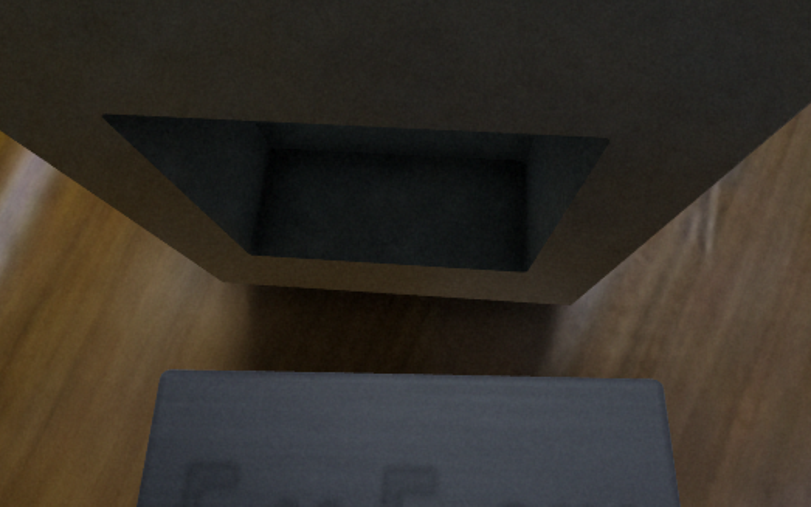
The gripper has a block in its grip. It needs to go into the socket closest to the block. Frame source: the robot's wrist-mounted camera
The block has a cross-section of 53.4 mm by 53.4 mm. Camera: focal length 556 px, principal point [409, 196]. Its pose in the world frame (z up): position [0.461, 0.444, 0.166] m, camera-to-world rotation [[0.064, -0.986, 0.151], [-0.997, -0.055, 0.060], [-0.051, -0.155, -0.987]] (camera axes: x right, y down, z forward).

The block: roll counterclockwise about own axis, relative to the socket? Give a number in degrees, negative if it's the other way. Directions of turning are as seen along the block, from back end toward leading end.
-1
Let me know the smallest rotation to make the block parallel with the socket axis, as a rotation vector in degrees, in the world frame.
[-1, 0, -3]
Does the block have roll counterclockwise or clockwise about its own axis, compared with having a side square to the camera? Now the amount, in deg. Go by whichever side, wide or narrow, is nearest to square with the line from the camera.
Counterclockwise, 1°
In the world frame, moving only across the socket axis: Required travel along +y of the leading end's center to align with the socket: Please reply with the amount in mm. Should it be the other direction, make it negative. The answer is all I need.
8.1
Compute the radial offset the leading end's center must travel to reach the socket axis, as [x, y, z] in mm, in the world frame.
[1.2, 8.1, 4.9]
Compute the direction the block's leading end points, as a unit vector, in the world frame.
[0.97, 0.05, -0.23]
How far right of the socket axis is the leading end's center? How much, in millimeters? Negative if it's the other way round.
8.4
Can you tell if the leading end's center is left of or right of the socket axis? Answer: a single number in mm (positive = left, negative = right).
-8.4
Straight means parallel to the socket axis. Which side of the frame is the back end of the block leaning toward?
Right
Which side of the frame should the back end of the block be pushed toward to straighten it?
Left
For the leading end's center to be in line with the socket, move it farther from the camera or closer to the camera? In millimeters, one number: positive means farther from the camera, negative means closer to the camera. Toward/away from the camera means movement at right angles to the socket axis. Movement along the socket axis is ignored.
-4.4
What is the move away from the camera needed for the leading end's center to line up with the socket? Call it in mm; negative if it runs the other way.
-4.4
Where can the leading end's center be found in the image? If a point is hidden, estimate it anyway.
[412, 387]
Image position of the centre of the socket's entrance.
[372, 215]
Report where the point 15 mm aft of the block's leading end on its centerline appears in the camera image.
[410, 501]
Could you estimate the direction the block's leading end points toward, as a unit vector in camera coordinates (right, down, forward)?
[0.02, -0.93, 0.38]
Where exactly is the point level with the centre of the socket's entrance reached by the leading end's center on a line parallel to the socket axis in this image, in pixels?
[423, 228]
